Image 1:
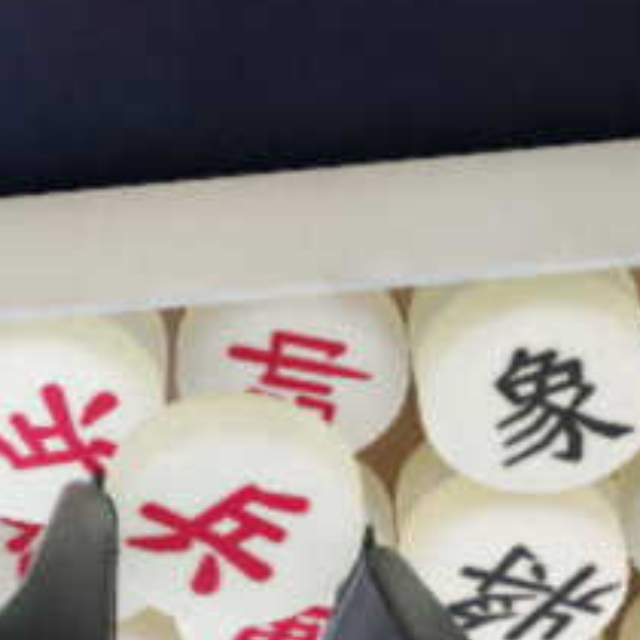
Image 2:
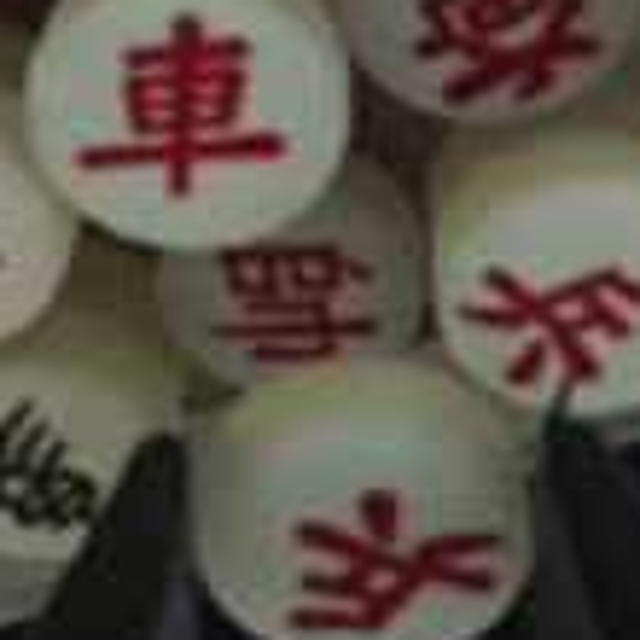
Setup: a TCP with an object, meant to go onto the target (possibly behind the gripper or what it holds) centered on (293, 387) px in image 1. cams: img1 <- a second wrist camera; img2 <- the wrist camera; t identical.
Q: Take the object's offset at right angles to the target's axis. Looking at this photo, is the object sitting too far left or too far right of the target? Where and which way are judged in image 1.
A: It's sitting too far left.
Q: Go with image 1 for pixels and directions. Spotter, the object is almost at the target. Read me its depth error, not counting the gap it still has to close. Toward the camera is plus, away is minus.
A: +2.5 mm
